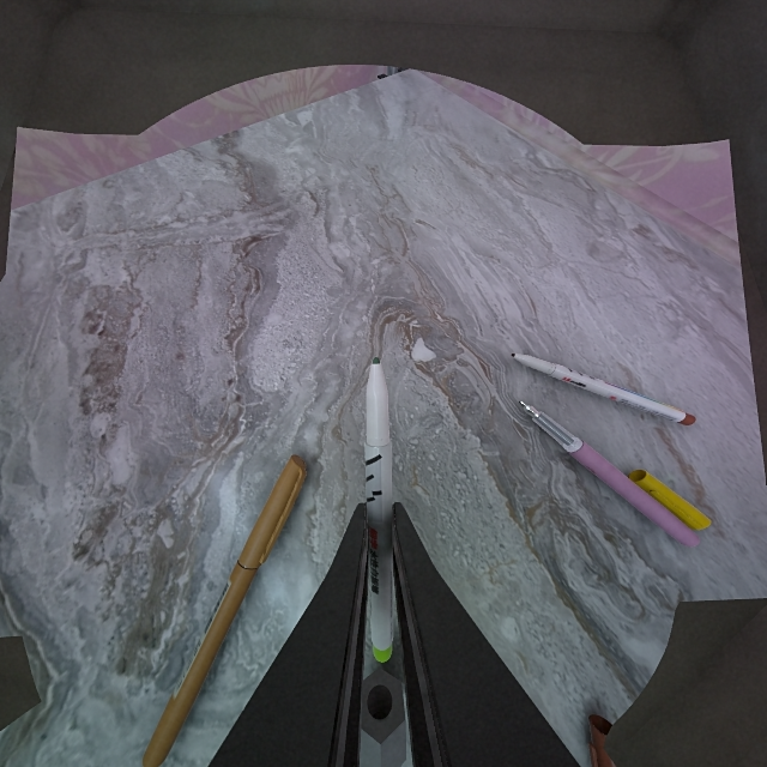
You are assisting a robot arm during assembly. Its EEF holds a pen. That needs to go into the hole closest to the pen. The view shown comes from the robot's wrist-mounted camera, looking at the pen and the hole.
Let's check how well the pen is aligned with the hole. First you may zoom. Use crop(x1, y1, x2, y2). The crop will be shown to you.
crop(300, 560, 500, 760)
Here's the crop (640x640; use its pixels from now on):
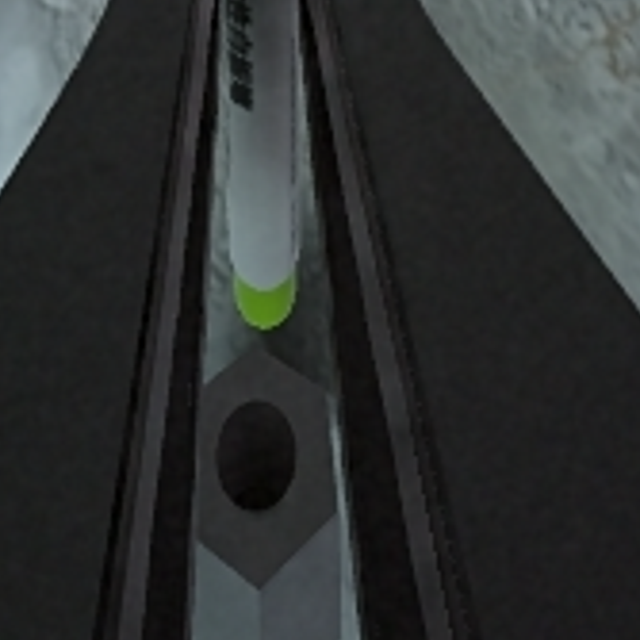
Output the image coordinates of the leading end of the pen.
[265, 287]
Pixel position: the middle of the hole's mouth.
[256, 452]
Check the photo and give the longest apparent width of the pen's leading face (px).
82
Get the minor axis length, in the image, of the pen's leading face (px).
61
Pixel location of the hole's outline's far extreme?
[256, 400]
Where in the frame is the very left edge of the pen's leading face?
[235, 289]
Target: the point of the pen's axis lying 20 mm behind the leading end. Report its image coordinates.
[263, 172]
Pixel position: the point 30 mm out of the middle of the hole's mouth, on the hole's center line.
[253, 221]
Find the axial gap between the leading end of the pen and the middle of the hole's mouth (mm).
18
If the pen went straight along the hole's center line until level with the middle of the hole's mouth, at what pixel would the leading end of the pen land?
[267, 425]
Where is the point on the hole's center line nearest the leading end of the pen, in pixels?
[254, 311]
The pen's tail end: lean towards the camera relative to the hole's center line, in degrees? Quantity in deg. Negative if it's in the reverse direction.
12
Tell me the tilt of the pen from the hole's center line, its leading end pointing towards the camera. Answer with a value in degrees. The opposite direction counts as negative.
-12
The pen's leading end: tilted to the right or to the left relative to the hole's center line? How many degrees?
1° right
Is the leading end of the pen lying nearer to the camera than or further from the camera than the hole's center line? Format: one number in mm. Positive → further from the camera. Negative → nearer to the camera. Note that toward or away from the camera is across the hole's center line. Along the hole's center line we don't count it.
3
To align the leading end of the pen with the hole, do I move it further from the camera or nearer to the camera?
nearer
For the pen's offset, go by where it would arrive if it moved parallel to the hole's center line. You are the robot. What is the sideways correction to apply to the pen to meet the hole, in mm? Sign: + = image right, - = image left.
-2 mm
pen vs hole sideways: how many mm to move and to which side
2 mm, left
